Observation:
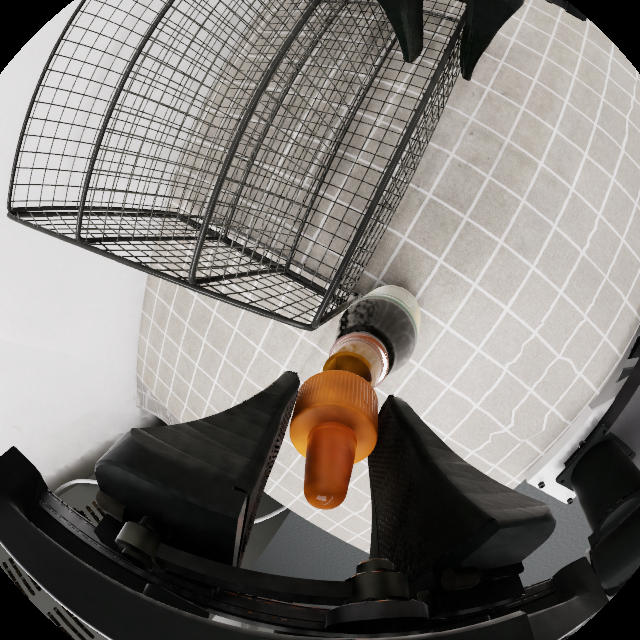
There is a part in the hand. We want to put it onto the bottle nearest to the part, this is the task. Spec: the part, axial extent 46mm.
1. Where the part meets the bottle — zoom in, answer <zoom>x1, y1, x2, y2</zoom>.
<zoom>170, 330, 390, 550</zoom>
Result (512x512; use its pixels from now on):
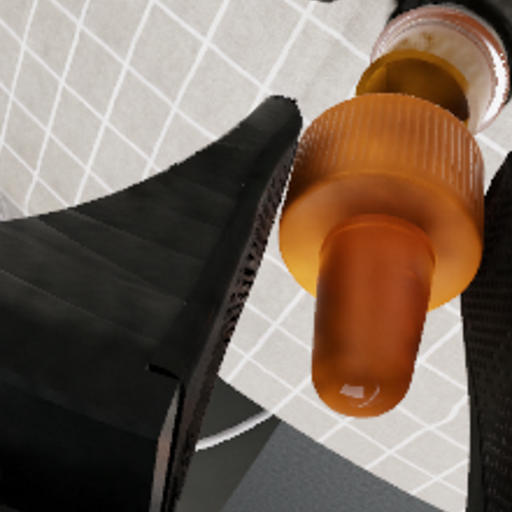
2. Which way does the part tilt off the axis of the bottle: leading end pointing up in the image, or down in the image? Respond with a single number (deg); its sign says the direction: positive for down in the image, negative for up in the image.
-6
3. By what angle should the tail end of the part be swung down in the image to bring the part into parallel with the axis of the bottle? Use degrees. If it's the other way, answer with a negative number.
-6
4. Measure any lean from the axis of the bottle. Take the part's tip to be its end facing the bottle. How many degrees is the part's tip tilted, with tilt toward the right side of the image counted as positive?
-14°
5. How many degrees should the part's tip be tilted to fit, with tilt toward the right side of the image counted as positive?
14°
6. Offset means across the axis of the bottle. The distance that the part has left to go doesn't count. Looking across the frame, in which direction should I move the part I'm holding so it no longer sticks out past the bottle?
To the left.
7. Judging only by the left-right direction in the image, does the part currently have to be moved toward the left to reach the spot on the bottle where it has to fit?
Yes
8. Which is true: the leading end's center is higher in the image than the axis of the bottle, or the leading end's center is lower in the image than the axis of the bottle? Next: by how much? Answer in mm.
lower, 2.4 mm
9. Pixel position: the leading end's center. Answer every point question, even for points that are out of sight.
(388, 174)
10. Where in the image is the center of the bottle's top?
(414, 110)
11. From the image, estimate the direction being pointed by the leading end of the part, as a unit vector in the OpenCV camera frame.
[0.13, -0.32, 0.94]
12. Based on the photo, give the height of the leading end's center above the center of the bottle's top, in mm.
20.8 mm
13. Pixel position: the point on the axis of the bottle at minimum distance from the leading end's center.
(379, 160)
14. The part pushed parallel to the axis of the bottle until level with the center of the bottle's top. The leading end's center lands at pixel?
(422, 123)
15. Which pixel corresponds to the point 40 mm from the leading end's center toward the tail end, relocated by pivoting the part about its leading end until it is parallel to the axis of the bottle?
(280, 330)
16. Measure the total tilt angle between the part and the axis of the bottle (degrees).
15°
